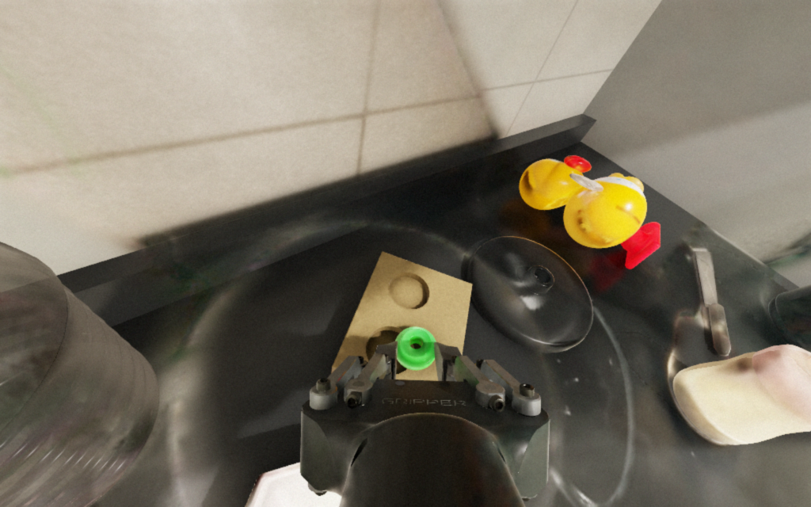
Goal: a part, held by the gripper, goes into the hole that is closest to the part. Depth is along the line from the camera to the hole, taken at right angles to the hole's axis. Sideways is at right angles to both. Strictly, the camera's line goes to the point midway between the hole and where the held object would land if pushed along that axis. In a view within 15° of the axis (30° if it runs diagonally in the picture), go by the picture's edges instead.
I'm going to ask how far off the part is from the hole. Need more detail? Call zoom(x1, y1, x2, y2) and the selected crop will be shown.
zoom(330, 270, 500, 440)
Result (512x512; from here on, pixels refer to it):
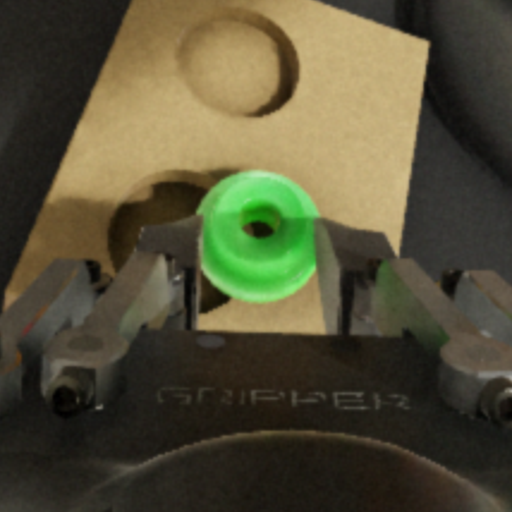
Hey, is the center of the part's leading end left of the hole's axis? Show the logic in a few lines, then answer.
Bottom at (257, 239), hole at (182, 239)
Gap along the axis ≈ 5.4 mm
Pushed straight in, it lands at (252, 246)
Its miss has a component of 64.0 px right
Scale that way ≈ 3.89 px/mm
Offset = 64.0 / 3.89 = 16.5 mm
Answer: no
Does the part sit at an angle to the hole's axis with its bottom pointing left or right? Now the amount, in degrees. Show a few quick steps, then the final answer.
Bottom at (257, 239)
10 mm back along its center line: (258, 222)
If it were straight, that would be at (267, 224)
The difference has a component of 8.3 px left
At about 4.09 px/mm, that's 8.3 / 4.09 = 2.0 mm
Its top leans asin(2.0 / 10) = 12° that way, so its bottom points right
Answer: 12° right
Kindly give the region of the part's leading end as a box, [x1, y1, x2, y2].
[193, 180, 320, 303]
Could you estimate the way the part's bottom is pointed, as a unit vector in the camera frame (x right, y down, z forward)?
[-0.01, 0.65, 0.76]
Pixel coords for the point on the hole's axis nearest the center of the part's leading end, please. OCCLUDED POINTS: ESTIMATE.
(186, 231)
